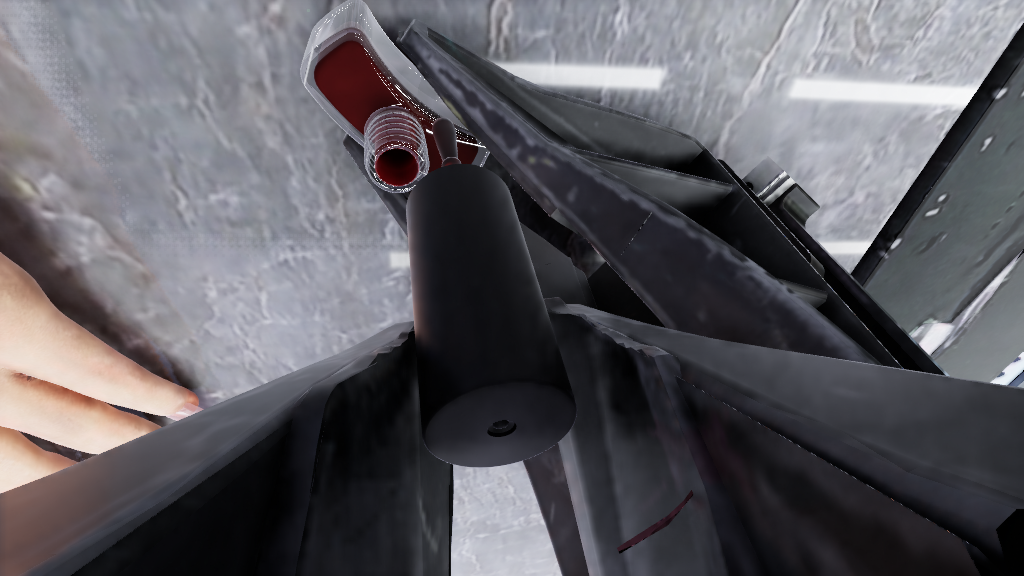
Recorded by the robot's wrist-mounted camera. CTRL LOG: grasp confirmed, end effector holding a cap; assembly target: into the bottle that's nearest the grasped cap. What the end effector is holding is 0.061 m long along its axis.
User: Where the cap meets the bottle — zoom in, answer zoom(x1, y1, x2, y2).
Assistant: zoom(330, 0, 570, 240)
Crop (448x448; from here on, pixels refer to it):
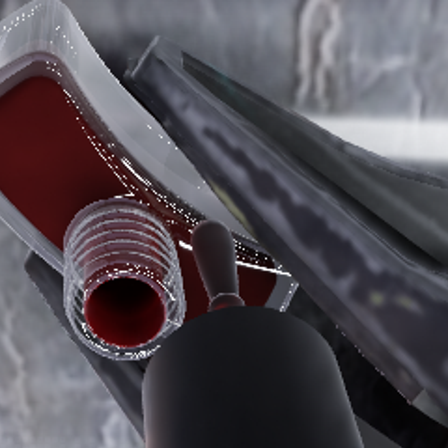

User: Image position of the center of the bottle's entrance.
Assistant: (125, 313)

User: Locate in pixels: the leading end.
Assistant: (210, 234)

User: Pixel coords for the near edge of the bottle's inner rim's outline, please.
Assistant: (121, 278)

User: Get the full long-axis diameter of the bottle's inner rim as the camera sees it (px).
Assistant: 76 px

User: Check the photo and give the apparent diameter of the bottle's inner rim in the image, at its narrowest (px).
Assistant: 66 px

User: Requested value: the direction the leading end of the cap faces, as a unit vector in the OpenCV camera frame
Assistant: [-0.18, -0.69, 0.70]

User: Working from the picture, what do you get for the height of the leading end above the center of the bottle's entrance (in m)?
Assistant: 0.001 m

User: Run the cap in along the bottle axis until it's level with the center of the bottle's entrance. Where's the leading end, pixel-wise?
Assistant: (210, 231)

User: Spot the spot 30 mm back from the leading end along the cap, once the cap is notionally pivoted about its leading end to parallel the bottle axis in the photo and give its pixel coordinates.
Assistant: (239, 416)

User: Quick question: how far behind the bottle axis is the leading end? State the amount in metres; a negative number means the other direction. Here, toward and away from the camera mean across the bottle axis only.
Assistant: -0.008

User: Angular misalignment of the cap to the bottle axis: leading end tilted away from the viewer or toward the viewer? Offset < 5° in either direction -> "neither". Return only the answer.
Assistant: neither

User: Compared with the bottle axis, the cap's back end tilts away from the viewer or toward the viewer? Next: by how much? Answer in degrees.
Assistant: Away, 3°
